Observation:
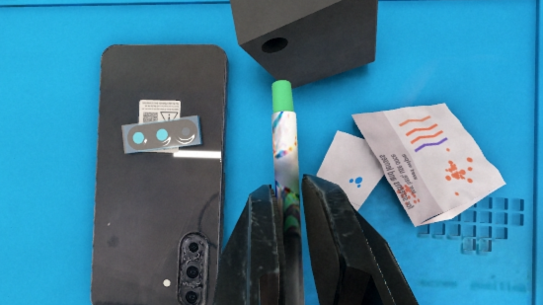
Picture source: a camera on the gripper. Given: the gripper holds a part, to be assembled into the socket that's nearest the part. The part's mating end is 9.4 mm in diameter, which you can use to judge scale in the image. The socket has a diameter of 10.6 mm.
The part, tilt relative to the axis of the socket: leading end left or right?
right
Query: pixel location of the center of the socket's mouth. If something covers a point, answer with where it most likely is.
(274, 45)
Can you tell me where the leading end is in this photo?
(281, 83)
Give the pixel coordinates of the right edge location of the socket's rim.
(288, 41)
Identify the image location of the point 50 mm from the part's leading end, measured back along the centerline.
(286, 213)
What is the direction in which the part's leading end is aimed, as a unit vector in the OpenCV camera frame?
[-0.04, -1.00, 0.01]
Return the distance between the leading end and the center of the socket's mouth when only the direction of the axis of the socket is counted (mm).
15.6 mm
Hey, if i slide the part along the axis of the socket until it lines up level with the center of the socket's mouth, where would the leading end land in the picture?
(273, 43)
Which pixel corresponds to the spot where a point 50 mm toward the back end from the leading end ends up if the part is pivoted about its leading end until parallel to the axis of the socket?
(306, 211)
